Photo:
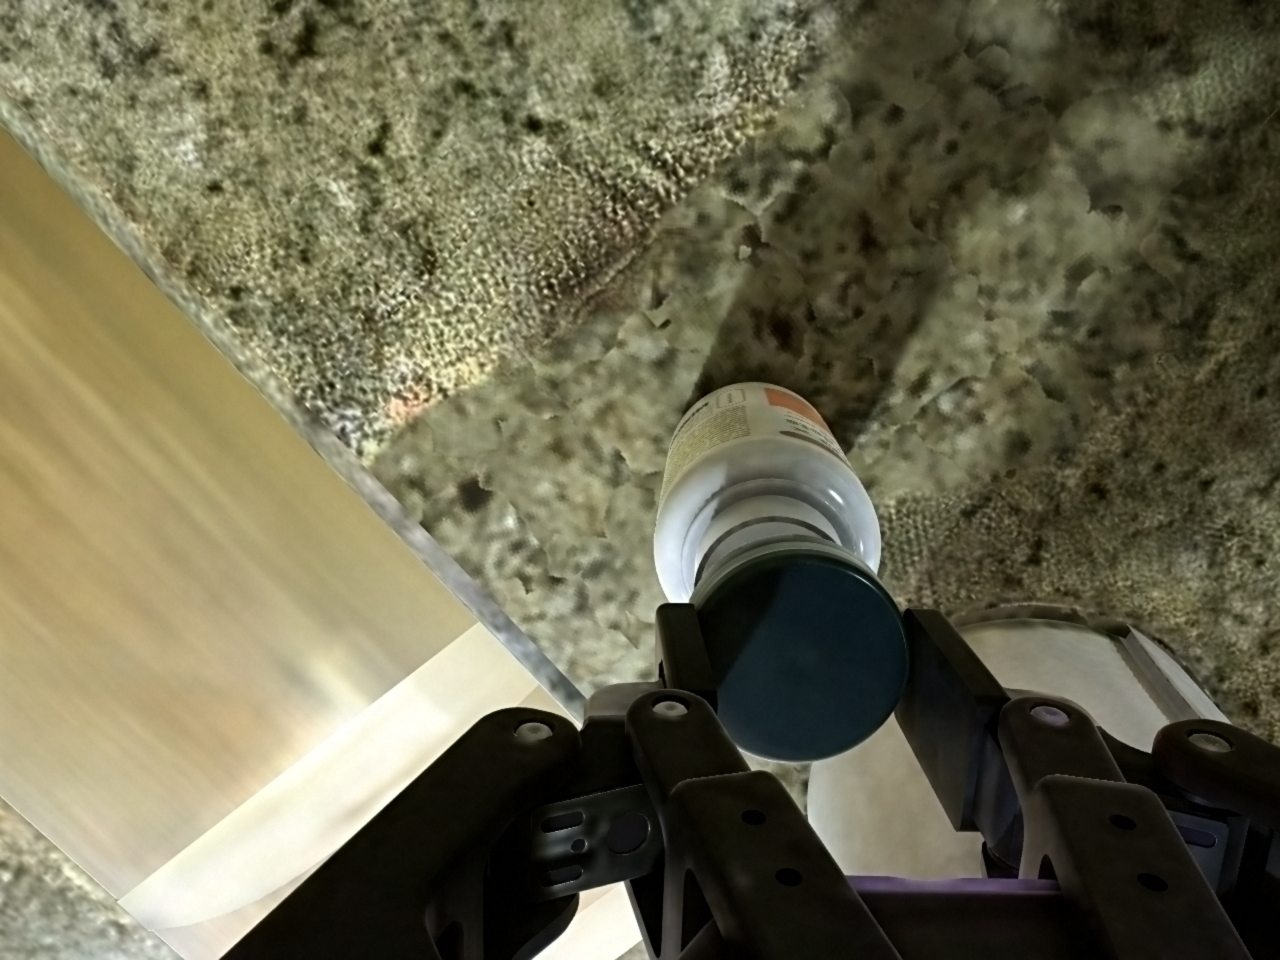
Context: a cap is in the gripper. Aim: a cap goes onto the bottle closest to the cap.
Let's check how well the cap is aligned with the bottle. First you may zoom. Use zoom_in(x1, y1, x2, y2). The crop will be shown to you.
zoom_in(550, 410, 930, 790)
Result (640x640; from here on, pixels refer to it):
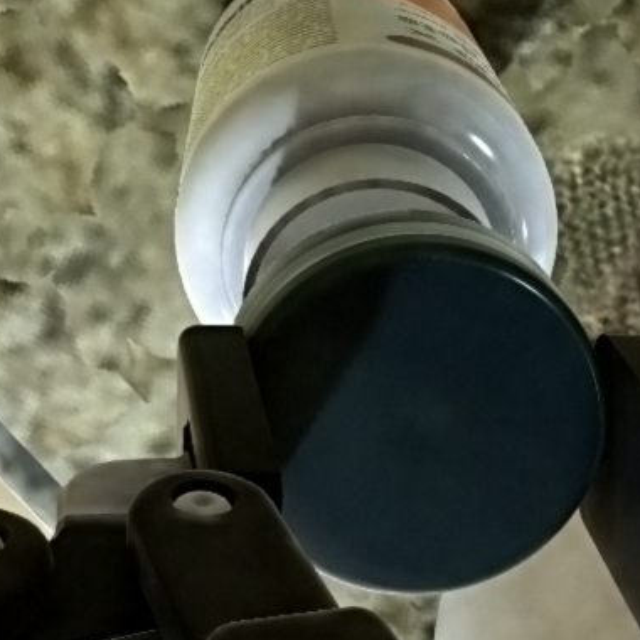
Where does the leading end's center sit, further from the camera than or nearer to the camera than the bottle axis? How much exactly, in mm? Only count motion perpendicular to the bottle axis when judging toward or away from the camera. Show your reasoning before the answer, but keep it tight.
Leading end at [399, 378], bottle at [376, 306]
Gap along the axis ≈ 8.9 mm
Pushed straight on, it lands at [393, 345]
Its miss has a component of 41.4 px further from the camera
Scale that way ≈ 7.85 px/mm
Offset = 41.4 / 7.85 = 5.3 mm
=> 5.3 mm further
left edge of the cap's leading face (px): [225, 411]
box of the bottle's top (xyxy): [241, 177, 513, 428]
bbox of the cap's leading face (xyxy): [222, 207, 578, 539]
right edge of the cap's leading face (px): [577, 344]
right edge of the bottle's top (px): [512, 283]
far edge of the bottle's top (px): [399, 427]
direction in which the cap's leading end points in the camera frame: [0.01, -0.23, 0.97]
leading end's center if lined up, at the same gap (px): [382, 337]
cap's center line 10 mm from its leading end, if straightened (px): [407, 418]
